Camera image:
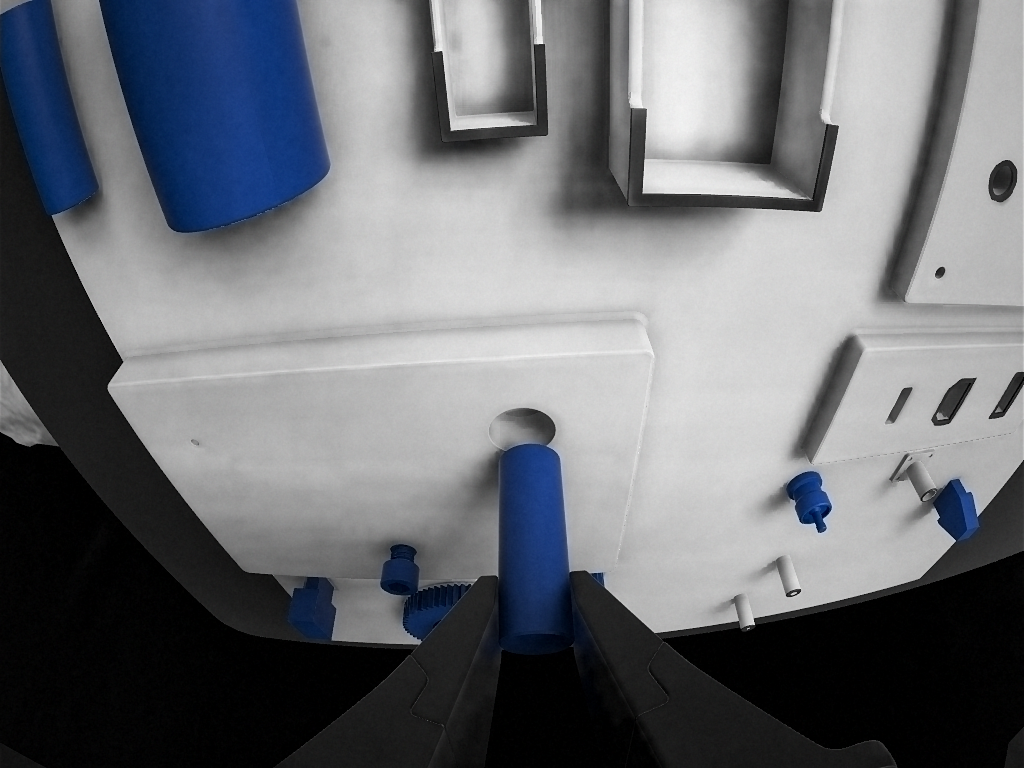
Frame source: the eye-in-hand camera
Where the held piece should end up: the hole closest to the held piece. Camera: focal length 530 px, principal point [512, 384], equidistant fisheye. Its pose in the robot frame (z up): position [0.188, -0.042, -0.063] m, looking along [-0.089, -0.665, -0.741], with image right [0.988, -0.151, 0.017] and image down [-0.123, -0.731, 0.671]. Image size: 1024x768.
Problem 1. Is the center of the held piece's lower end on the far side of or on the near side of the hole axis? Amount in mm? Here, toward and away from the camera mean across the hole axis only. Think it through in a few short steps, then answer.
Leading end at [529, 461], hole at [522, 432]
Gap along the axis ≈ 2.7 mm
Pushed straight in, it lands at [529, 454]
Its miss has a component of 22.1 px to the far side
Scale that way ≈ 2.54 px/mm
Offset = 22.1 / 2.54 = 8.7 mm
=> Far side, 8.7 mm
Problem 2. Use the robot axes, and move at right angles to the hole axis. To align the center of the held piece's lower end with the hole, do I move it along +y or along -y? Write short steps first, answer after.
Move right ≈ -1.6 mm, along [0.99, -0.10, 0.00]
Move to the far side ≈ -8.7 mm, along [-0.10, -0.99, 0.00]
y: -1.6 × -0.1 + -8.7 × -0.99 = 8.8 mm
=> +y
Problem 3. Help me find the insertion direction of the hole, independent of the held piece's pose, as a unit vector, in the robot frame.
[0.00, 0.00, -1.00]
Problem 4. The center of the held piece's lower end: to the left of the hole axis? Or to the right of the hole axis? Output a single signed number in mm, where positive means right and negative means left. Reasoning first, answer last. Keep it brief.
Leading end at [529, 461], hole at [522, 432]
Gap along the axis ≈ 2.7 mm
Pushed straight in, it lands at [529, 454]
Its miss has a component of 6.1 px right
Scale that way ≈ 3.85 px/mm
Offset = 6.1 / 3.85 = 1.6 mm
=> +1.6
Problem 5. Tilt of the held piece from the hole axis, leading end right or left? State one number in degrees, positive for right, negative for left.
0
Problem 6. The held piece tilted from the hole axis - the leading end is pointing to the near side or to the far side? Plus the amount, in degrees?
Near side, 2 degrees
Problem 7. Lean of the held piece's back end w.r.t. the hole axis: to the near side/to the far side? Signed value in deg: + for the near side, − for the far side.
-2
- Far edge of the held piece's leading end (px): [530, 479]
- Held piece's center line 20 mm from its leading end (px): [532, 527]
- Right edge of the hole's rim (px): [555, 430]
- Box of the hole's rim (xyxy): [489, 408, 554, 453]
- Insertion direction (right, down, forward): [-0.02, -0.67, 0.74]
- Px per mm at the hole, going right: 3.9
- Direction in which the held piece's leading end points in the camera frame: [-0.01, -0.69, 0.72]
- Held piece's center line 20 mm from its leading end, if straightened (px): [532, 526]
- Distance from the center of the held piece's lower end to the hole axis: 8.9 mm
